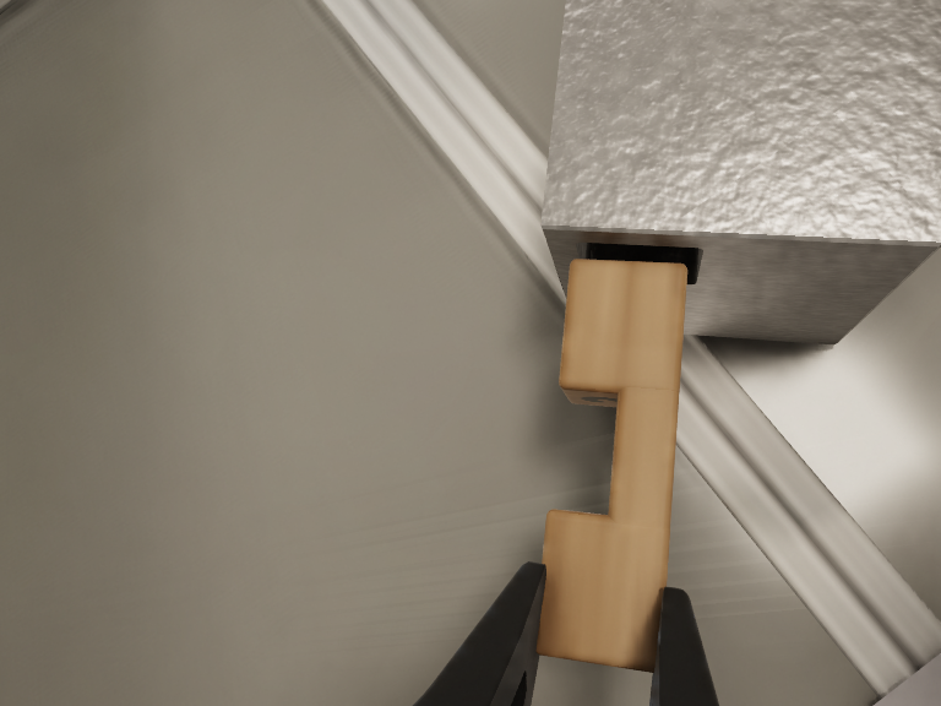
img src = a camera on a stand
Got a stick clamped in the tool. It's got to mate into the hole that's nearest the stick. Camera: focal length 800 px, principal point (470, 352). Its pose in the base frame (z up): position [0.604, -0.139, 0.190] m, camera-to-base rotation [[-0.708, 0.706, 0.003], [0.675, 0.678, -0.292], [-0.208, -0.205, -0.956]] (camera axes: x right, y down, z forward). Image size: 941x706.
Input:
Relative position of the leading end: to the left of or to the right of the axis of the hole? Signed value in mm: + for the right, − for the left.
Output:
-1.5
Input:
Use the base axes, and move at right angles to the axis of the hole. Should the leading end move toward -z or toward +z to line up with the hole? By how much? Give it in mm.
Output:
-z, 4.5 mm
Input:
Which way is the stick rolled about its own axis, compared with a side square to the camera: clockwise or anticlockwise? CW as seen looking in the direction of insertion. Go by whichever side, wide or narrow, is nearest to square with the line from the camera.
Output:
anticlockwise
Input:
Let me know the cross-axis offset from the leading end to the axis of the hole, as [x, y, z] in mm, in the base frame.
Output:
[-0.8, 1.0, -4.5]
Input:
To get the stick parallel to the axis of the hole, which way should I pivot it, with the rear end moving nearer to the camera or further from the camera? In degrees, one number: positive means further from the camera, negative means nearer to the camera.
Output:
0
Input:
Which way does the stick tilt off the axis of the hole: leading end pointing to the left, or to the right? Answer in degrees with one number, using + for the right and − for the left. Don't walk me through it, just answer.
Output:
-1
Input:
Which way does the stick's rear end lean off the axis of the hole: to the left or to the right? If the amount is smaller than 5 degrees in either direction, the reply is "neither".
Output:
neither
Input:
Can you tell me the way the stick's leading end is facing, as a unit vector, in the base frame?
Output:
[-0.77, -0.64, 0.01]
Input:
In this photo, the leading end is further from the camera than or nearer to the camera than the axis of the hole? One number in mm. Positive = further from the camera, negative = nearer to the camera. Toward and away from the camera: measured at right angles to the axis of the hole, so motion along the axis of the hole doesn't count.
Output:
-4.4
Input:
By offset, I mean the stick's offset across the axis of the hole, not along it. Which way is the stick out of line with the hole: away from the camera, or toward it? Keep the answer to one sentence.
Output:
It is out of line toward the camera.
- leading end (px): (629, 276)
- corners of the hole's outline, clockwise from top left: (575, 242), (704, 248), (695, 285), (584, 278)
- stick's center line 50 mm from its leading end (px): (605, 576)
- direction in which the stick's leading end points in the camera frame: [0.11, -0.98, 0.18]
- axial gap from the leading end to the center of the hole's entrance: 3.6 mm
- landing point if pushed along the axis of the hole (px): (631, 256)
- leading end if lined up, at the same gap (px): (637, 284)
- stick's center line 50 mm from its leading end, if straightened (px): (602, 576)
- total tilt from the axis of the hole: 1 degree
